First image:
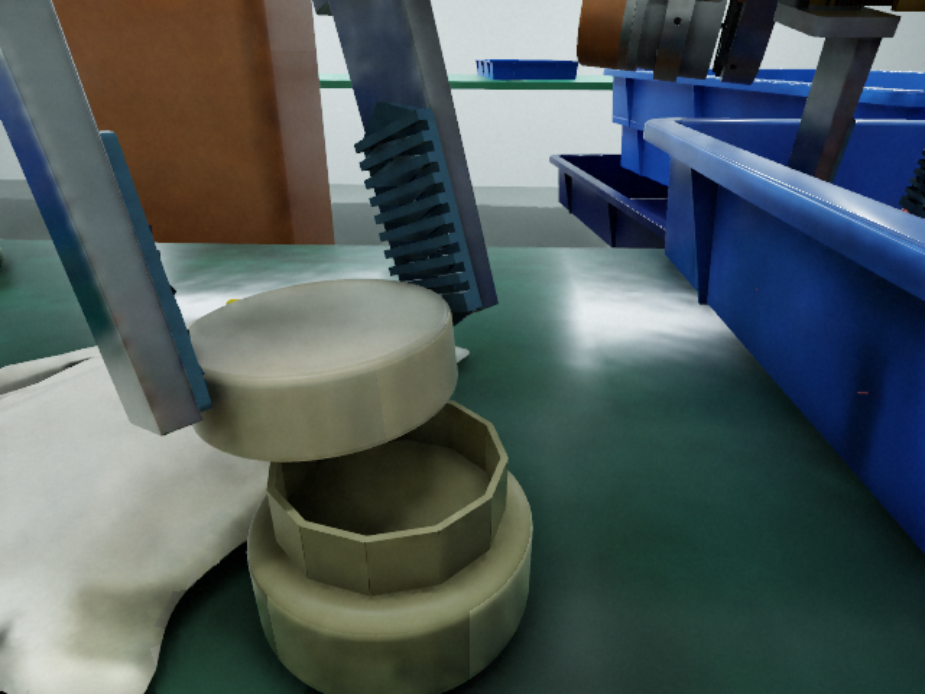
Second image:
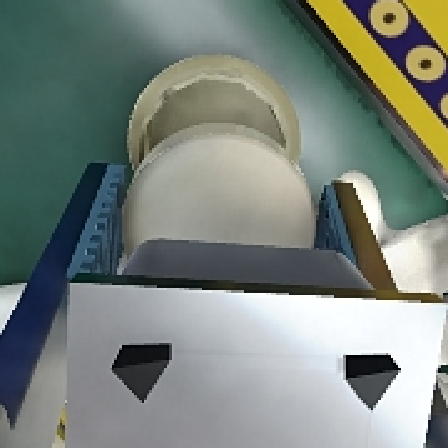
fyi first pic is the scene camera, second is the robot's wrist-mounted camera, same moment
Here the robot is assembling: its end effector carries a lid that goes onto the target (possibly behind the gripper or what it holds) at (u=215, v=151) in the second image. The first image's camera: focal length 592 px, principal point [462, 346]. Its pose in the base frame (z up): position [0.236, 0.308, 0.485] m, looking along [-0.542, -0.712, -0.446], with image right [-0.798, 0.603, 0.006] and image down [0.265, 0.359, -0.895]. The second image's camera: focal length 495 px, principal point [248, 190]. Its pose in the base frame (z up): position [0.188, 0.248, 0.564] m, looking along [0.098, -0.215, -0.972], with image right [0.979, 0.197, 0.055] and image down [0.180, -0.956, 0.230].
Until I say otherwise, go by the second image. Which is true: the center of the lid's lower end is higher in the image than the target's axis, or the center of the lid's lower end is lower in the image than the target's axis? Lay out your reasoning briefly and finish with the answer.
Leading end at [219, 210], target at [215, 151]
Gap along the axis ≈ 8.7 mm
Pushed straight on, it lands at [219, 203]
Its miss has a component of 51.5 px down in the image
Scale that way ≈ 3.21 px/mm
Offset = 51.5 / 3.21 = 16.0 mm
So: lower

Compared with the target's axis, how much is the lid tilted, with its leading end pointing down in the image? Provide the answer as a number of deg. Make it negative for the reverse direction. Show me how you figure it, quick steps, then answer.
Leading end at [219, 210]
10 mm back along its center line: [219, 223]
If it were straight, that would be at [219, 220]
The difference has a component of 2.8 px down in the image
At about 3.52 px/mm, that's 2.8 / 3.52 = 0.8 mm
Its tail end leans asin(0.8 / 10) = 5° that way, so its leading end points up in the image
So: -5

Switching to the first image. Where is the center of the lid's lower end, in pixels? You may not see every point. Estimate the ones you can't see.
[329, 389]

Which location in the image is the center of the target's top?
[388, 453]

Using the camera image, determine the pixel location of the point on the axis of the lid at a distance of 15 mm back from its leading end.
[317, 320]

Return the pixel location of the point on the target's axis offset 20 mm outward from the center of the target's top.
[383, 362]

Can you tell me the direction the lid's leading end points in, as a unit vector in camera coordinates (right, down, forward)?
[0.06, 0.91, 0.41]

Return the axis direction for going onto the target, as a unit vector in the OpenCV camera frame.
[-0.01, 0.89, 0.45]

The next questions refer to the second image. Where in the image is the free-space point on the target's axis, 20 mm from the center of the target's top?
[214, 163]

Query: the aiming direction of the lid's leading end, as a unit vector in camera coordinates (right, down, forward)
[-0.07, -0.31, 0.95]

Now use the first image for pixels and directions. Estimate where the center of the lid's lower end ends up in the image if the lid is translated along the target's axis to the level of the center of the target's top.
[333, 424]
